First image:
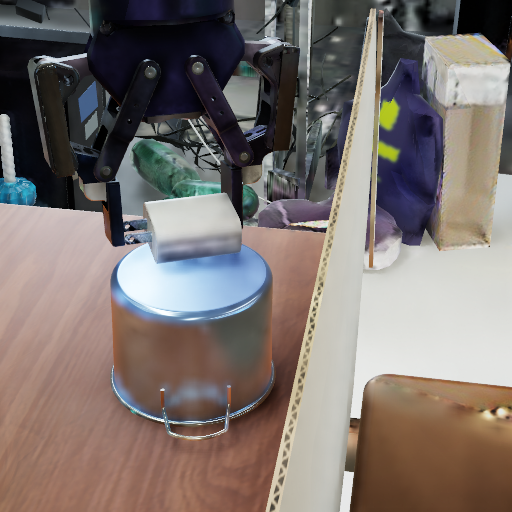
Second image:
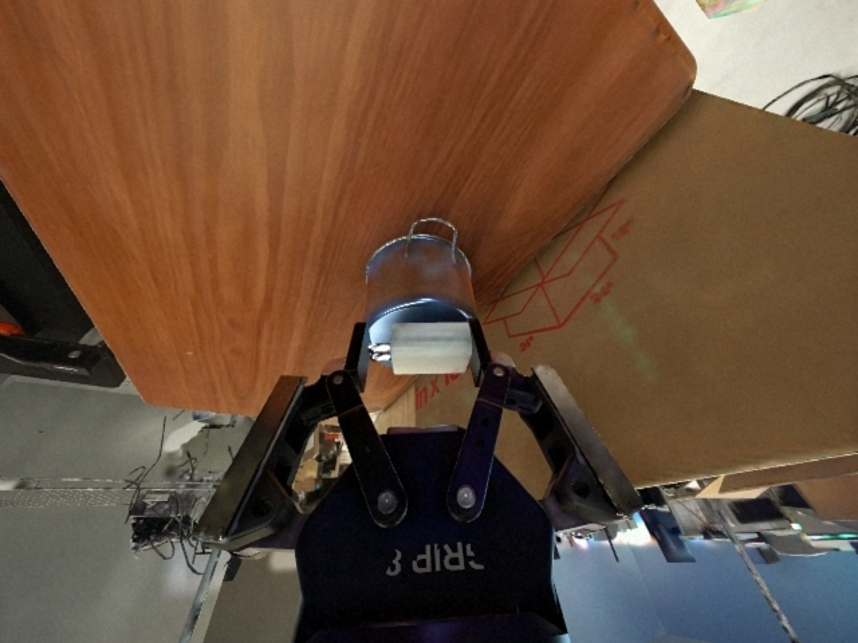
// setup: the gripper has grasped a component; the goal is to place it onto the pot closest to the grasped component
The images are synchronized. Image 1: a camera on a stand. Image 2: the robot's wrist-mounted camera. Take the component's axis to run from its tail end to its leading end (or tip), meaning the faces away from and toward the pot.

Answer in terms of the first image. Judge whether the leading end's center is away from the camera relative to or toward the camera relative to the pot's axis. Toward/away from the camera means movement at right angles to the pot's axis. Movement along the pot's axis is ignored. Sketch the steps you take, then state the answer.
The first image: leading end at (191, 244), pot at (193, 270)
The second image: leading end at (429, 333), pot at (422, 343)
Let g be the gap along the axis, d the offset away from the first image's camera, and s the offset to the right in the first image
s ≈ -0.7 mm
In the first image it looks 14.4 mm out along the axis: 0.87 g + 0.5 d = 14.4
In the second image it looks -6.4 mm out along the axis: 0.82 g - 0.55 d + 0.16 s = -6.4
Solving: g = 5.4 mm, d = 19.4 mm
=> Away

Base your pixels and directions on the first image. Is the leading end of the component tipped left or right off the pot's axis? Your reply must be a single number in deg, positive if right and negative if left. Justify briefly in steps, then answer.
Leading end at (191, 244)
20 mm back along its center line: (191, 214)
If it were straight, that would be at (191, 212)
The difference has a component of 0.7 px right
At about 1.82 px/mm, that's 0.7 / 1.82 = 0.4 mm
Its tail end leans asin(0.4 / 20) = 1° that way, so its leading end points left
=> -1

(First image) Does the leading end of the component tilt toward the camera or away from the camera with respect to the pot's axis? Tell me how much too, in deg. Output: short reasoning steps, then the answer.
If it were straight, the component would be seen about 61° from end-on
It's seen about 55° from end-on
Its tail end leans 61 - 55 = 6° toward the camera, so its leading end points away from the camera
=> Away, 6°

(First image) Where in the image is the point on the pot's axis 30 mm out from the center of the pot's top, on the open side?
(192, 221)

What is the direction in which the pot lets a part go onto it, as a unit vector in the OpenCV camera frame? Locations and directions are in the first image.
[-0.02, 0.87, 0.49]

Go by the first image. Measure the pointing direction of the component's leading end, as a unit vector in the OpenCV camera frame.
[-0.04, 0.81, 0.58]

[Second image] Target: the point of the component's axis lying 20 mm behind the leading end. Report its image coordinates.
(430, 360)

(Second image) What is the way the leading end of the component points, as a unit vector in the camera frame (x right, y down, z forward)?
[-0.04, -0.83, 0.55]

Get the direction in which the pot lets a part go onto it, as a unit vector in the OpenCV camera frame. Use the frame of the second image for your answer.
[-0.06, -0.76, 0.64]

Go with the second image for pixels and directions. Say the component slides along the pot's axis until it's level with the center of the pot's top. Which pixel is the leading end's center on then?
(428, 327)

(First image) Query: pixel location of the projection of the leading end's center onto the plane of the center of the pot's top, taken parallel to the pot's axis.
(191, 253)

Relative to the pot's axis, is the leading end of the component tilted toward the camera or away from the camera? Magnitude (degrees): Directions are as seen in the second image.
Toward, 6°
